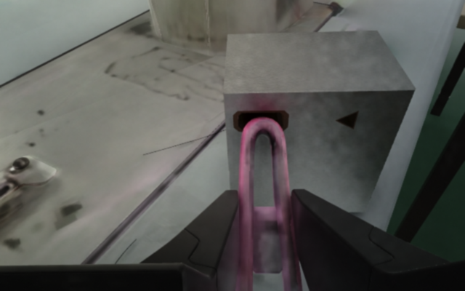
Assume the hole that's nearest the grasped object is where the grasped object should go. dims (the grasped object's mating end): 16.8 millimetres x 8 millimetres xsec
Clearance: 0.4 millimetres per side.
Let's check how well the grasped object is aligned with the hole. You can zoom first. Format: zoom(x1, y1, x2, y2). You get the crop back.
zoom(170, 60, 390, 280)
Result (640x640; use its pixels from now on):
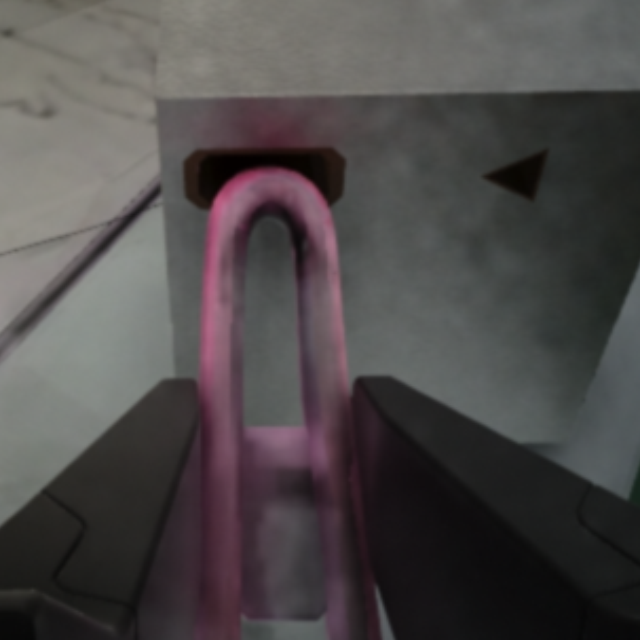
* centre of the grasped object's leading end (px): x=267, y=175
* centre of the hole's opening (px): x=263, y=179
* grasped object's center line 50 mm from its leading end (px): x=282, y=577
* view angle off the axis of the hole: 40 deg
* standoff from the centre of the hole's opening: 1.3 mm
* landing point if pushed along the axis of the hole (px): x=267, y=169
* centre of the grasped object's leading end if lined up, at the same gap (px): x=264, y=186

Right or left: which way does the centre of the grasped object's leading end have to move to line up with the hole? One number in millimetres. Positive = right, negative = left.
-0.5

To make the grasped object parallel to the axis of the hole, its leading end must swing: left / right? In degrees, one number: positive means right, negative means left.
-1

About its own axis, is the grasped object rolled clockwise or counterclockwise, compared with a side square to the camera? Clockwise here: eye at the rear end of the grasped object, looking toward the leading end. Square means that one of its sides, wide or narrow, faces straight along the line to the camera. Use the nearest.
clockwise

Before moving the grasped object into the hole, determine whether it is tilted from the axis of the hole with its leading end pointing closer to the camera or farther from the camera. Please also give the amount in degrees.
closer, 19 deg

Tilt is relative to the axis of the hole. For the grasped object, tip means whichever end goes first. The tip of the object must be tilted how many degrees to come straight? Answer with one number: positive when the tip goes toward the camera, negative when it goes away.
-19°
